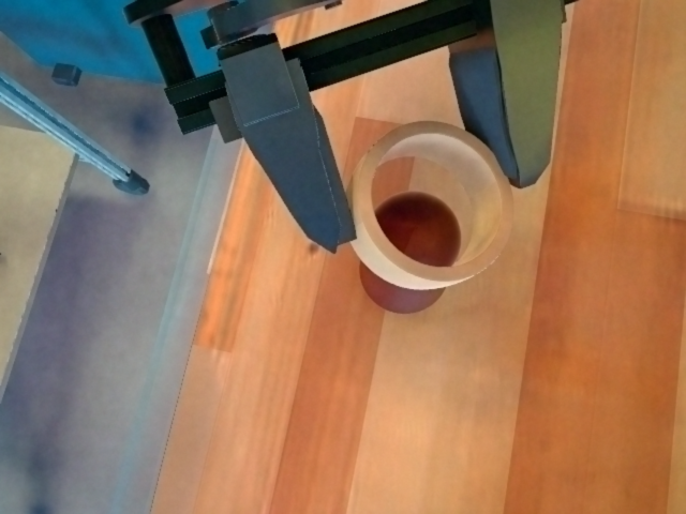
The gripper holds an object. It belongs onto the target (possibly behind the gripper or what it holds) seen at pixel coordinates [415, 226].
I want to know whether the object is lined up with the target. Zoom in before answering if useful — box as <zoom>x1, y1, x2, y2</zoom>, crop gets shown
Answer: <zoom>310, 90, 550, 330</zoom>
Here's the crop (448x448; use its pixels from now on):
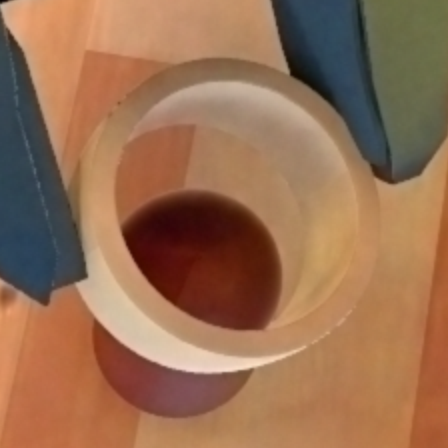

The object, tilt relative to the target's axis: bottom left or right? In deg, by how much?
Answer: Left, 16°

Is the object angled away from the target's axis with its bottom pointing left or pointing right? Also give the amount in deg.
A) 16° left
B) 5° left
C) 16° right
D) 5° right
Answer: A

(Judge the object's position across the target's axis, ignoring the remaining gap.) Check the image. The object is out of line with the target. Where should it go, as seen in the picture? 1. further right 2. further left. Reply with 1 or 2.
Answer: 1

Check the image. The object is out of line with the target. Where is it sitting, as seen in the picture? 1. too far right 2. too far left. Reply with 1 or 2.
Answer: 2

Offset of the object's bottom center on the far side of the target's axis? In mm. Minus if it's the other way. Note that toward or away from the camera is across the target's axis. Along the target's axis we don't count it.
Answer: +0.4
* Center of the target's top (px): (197, 254)
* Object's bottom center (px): (198, 234)
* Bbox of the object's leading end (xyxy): [61, 102, 327, 373]
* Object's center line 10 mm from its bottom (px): (224, 214)
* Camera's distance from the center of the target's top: 14.9 cm
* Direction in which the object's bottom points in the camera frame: [-0.22, 0.19, 0.96]
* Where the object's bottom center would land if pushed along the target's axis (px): (194, 251)
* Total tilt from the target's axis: 17°
